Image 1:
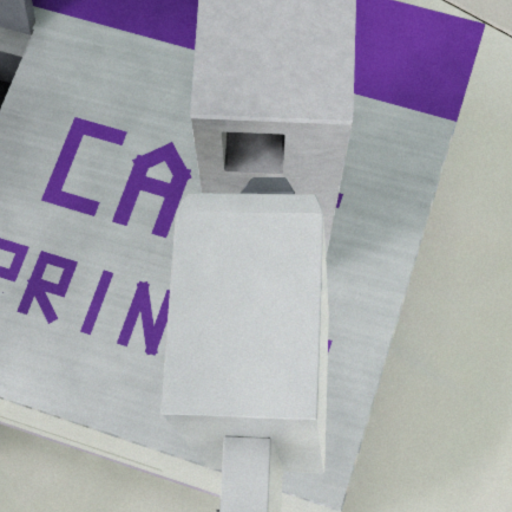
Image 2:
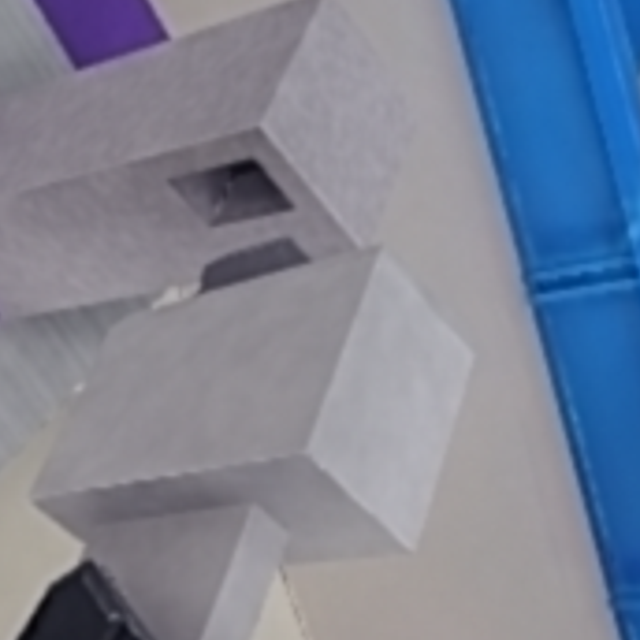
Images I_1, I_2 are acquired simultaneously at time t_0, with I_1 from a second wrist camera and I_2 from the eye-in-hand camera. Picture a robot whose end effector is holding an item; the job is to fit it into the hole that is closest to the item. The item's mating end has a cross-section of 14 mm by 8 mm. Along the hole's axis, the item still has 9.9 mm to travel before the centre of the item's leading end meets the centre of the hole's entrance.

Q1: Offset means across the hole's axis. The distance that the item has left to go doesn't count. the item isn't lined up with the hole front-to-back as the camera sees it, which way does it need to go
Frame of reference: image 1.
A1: back, away from the camera
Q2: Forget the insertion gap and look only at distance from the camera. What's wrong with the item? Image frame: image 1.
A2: Too close to the camera.
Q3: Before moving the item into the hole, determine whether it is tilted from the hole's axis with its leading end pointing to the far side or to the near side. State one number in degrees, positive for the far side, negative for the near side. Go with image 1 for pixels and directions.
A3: 1.2
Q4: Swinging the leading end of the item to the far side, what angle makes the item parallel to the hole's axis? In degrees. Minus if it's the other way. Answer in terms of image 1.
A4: -1.2
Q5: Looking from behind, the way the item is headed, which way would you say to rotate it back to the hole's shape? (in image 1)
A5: Clockwise.
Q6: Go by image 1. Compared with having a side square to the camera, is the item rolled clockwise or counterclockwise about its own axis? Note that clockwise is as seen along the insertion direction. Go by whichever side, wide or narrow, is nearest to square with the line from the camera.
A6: counterclockwise
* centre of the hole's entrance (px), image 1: [253, 153]
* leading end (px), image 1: [271, 190]
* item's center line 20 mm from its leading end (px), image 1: [265, 316]
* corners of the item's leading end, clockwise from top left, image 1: [246, 174], [290, 174], [294, 206], [253, 206]
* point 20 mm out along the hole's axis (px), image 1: [247, 269]
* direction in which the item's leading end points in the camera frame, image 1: [0.06, -0.95, 0.31]
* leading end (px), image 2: [269, 256]
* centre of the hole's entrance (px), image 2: [230, 194]
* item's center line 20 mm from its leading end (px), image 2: [215, 381]
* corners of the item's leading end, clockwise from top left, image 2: [219, 250], [289, 228], [321, 261], [250, 281]
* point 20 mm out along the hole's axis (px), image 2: [174, 309]
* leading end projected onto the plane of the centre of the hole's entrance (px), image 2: [294, 199]
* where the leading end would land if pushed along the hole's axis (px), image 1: [274, 131]
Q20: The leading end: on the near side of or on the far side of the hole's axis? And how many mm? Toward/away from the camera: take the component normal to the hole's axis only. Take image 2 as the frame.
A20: 5 mm to the near side
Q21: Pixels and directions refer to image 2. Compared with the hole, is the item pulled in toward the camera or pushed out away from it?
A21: Pulled in
